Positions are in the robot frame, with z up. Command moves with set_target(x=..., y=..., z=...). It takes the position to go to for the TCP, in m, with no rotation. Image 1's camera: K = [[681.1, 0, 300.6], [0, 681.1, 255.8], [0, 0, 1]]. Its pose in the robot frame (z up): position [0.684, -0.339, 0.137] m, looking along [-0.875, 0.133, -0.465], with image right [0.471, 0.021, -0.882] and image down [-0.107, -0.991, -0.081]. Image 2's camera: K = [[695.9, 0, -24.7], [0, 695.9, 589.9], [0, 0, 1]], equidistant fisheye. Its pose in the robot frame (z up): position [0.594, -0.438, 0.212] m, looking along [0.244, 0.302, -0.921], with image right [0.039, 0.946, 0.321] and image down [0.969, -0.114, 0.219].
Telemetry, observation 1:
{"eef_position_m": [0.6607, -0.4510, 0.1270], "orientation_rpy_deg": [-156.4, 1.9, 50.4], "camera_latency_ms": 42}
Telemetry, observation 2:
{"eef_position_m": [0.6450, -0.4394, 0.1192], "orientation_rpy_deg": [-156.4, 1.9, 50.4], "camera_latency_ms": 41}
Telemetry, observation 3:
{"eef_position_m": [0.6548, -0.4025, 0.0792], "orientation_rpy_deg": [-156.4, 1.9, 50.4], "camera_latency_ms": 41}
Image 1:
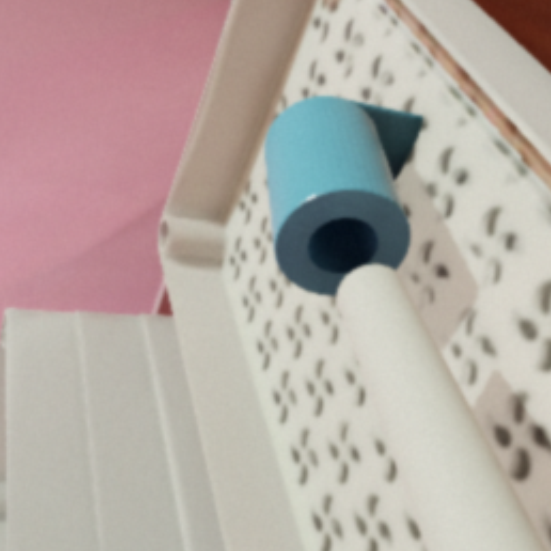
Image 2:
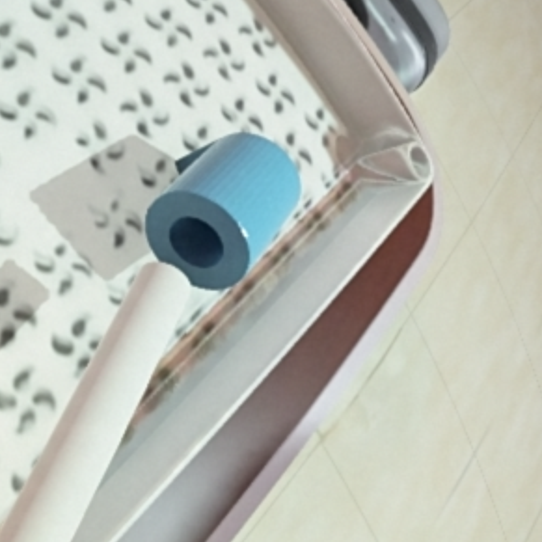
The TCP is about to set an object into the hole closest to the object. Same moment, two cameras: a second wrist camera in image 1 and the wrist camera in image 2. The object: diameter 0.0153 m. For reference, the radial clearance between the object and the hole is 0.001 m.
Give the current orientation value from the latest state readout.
[-156.4, 1.9, 50.4]

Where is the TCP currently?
[0.6548, -0.4025, 0.0792]
